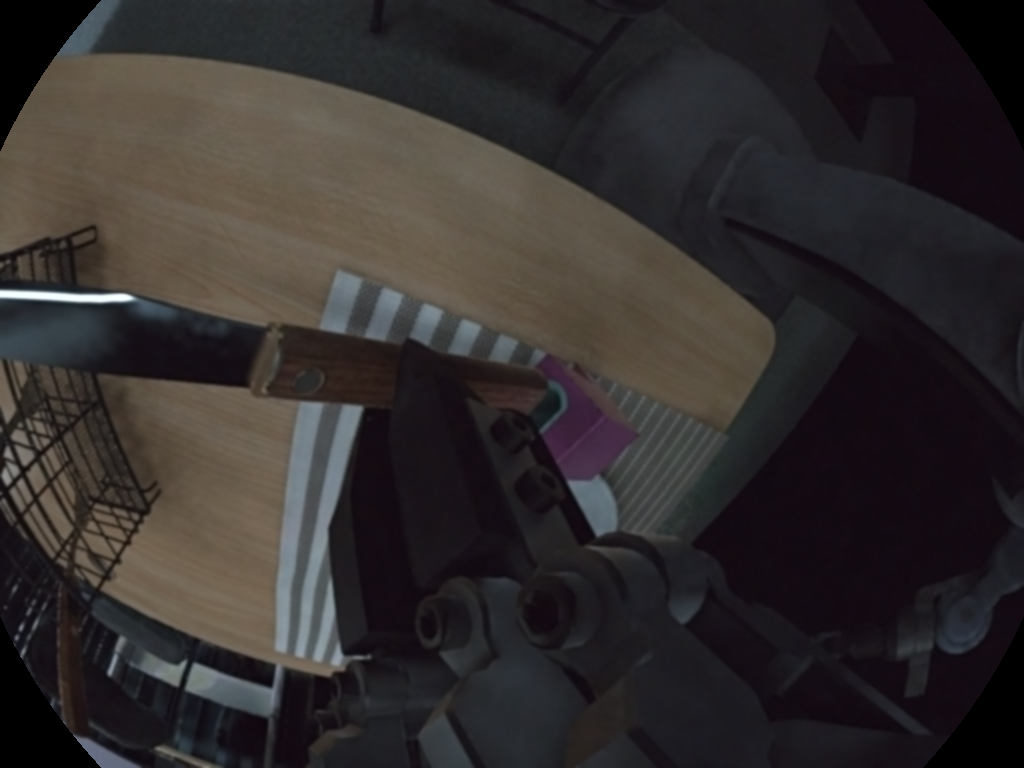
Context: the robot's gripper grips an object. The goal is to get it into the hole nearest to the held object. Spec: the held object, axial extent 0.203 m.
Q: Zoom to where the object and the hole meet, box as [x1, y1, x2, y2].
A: [460, 350, 620, 510]
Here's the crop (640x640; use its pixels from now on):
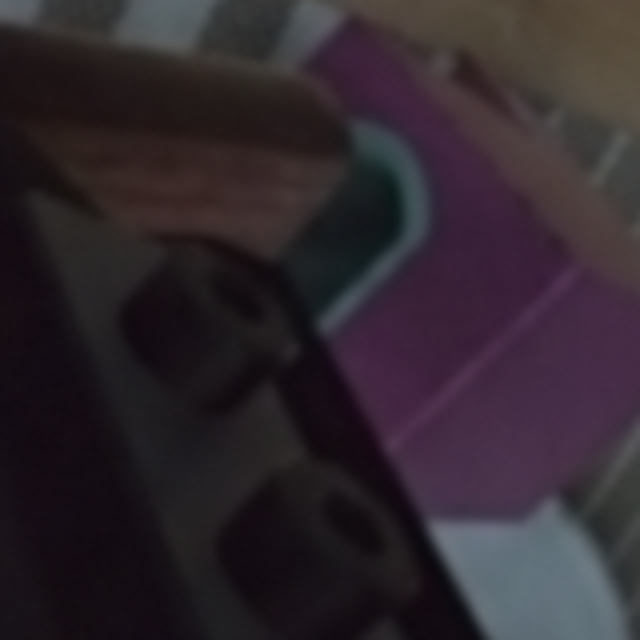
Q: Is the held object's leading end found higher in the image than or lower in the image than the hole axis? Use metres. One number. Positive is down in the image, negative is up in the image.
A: -0.0044
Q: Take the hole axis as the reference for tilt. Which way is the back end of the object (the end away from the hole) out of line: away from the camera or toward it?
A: Toward it
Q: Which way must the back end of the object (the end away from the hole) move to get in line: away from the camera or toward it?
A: Away from the camera
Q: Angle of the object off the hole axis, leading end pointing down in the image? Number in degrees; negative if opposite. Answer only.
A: -8
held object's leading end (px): (277, 172)
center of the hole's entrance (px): (313, 238)
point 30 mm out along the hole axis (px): (140, 170)
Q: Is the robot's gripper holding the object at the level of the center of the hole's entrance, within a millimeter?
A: no
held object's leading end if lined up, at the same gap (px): (268, 221)
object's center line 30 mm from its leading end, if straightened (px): (87, 86)
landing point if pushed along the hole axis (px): (321, 192)
